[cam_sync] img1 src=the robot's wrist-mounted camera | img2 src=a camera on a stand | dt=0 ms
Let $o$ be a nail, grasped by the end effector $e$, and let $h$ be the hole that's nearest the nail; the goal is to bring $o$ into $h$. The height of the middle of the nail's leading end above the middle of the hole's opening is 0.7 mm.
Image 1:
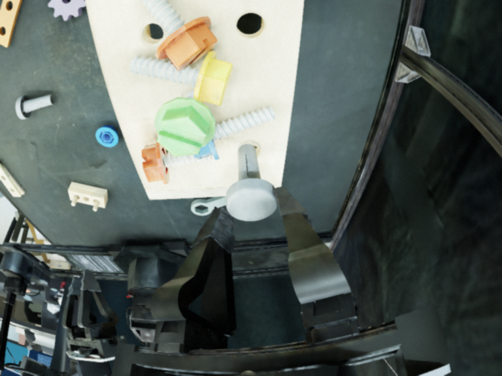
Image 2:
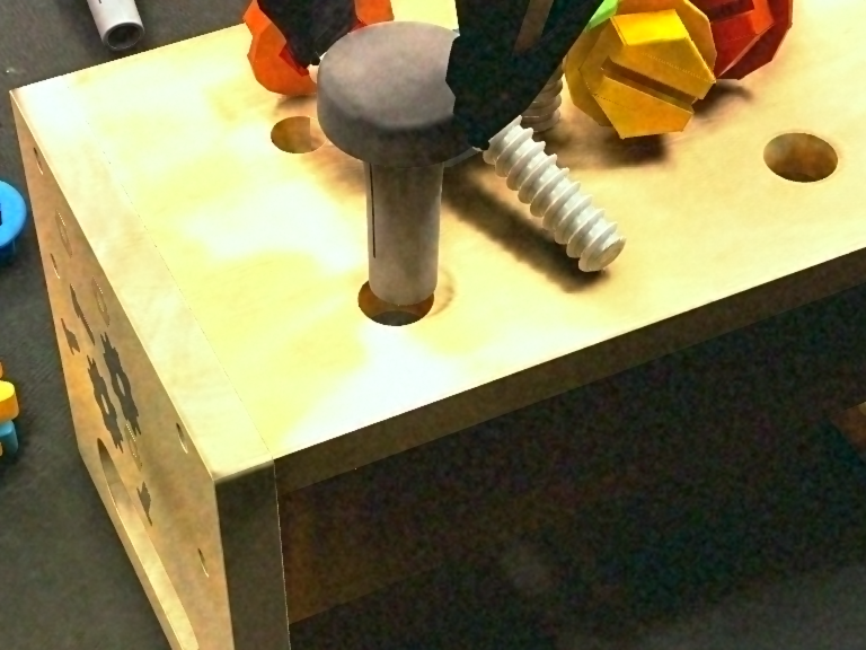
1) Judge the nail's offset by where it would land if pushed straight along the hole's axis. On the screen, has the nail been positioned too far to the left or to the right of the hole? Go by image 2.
It has been positioned too far to the right.
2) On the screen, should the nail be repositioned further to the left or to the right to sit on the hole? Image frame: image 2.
It should be repositioned further to the left.
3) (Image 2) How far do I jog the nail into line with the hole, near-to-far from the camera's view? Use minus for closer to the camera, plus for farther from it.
-4 mm
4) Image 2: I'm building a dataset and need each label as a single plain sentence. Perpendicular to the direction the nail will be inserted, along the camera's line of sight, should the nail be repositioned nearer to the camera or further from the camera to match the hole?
It should be repositioned nearer to the camera.
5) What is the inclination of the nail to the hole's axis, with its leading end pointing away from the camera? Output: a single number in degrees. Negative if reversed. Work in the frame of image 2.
-1
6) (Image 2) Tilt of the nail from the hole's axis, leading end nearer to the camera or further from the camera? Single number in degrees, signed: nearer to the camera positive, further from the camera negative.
1
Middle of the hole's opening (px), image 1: (250, 153)
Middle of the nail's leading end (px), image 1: (246, 150)
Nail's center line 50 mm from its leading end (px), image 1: (251, 201)
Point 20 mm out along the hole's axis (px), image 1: (252, 171)
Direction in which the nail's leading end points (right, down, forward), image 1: [-0.07, -0.74, 0.67]
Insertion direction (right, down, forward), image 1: [-0.08, -0.75, 0.66]
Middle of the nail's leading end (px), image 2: (403, 282)
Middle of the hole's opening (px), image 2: (395, 298)
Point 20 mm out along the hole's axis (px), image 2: (394, 227)
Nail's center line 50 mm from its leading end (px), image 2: (404, 91)
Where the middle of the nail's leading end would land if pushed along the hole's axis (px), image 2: (403, 284)
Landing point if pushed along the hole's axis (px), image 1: (246, 150)
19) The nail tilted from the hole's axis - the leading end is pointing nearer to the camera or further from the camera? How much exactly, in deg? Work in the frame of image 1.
Further, 1°
